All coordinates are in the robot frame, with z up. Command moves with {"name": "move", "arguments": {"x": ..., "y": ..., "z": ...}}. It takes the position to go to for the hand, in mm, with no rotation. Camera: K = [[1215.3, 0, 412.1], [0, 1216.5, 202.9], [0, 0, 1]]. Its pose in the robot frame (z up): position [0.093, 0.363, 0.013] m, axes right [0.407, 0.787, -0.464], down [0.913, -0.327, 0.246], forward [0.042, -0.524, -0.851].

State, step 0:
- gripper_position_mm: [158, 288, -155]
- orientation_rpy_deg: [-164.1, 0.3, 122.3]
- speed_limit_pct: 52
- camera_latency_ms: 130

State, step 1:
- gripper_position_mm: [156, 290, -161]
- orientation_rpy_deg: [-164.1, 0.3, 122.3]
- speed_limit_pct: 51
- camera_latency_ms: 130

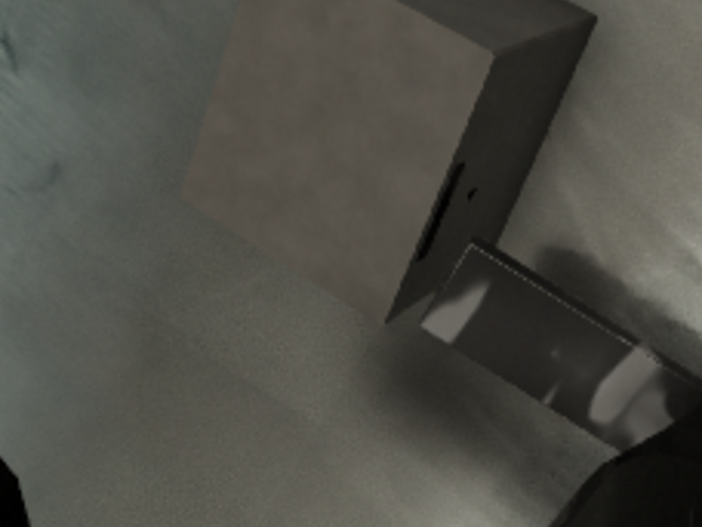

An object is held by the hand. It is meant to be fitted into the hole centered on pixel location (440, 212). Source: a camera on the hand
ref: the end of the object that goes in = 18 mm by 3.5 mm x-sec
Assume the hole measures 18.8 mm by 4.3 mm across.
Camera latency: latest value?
130 ms

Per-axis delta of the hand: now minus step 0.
[-2, 2, -6]
